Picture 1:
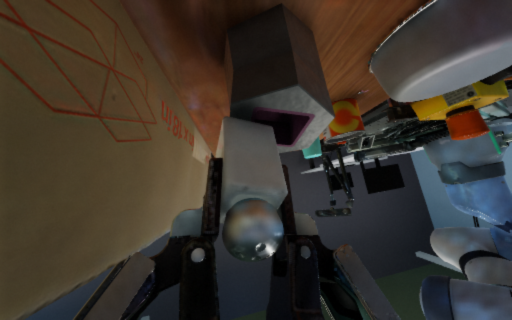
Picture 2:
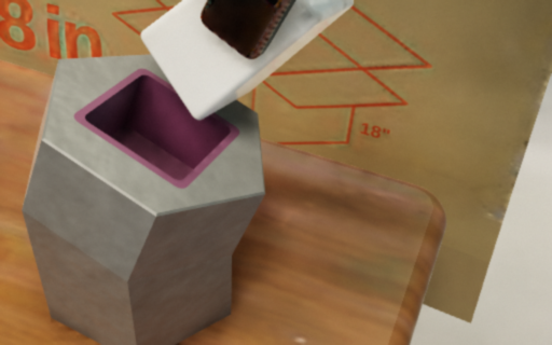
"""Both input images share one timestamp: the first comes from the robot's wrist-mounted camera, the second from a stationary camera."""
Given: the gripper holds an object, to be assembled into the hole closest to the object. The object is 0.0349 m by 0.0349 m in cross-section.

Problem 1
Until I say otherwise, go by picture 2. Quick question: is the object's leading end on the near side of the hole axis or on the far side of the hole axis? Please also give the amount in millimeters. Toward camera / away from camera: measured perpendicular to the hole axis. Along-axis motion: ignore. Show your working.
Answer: Picture 2: leading end at (196, 64), hole at (161, 124)
Picture 1: leading end at (243, 141), hole at (276, 130)
Let g be the gap along the axis, d the offset away from picture 2's camera, and s the offset to the right in picture 2
s ≈ 3.4 mm
In picture 2 it looks 23.7 mm out along the axis: 0.79 g + 0.62 d - 0.01 s = 23.7
In picture 1 it looks -25.0 mm across the axis (right is positive): -1.0 d + 0.03 s = -25.0
Solving: g = 10.3 mm, d = 25.1 mm
=> Far side, 25.1 mm
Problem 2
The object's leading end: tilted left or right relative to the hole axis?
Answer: Left
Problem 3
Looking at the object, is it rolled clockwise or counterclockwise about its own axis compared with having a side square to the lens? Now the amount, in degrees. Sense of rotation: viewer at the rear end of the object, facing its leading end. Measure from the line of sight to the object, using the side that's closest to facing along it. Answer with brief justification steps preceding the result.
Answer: Across its leading end, its midline runs from (168, 22) to (224, 106)
Square to the camera, that would run from (164, 24) to (228, 104)
So it's rolled about 8° clockwise
=> Clockwise, 8°
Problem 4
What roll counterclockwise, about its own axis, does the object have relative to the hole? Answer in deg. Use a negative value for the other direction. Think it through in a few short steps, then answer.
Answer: Across its leading end, its midline runs from (168, 22) to (224, 106)
Matched to the hole, that would run from (164, 24) to (228, 104)
So it's rolled about 8° clockwise
=> -8
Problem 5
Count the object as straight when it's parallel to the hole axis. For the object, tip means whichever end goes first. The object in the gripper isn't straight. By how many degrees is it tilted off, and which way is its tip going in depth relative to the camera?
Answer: 10°, tip away from the camera
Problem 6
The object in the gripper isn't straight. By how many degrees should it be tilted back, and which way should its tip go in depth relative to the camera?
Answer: 10°, tip toward the camera
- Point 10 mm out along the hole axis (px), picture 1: (277, 141)
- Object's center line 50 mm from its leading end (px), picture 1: (249, 196)
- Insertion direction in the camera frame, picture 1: [-0.01, -0.89, 0.46]
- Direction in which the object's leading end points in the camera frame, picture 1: [-0.12, -0.63, 0.77]
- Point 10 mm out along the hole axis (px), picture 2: (170, 101)
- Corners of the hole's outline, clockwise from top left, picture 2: (81, 117), (144, 72), (233, 130), (180, 182)
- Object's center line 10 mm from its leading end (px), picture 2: (214, 50)
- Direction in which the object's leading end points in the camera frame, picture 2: [-0.67, 0.40, 0.63]
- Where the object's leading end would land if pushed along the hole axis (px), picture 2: (187, 87)
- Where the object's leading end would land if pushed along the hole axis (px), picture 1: (243, 130)
